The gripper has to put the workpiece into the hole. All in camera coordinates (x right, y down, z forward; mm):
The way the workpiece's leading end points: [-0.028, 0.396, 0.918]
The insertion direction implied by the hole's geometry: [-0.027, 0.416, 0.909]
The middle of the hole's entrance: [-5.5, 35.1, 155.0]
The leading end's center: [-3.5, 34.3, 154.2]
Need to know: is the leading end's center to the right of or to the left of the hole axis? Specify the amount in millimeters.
right, 2 mm
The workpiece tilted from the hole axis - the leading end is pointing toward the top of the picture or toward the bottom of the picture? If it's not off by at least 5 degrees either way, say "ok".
ok
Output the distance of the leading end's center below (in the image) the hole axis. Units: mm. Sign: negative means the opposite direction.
0
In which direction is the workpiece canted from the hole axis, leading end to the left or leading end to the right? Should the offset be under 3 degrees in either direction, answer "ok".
ok
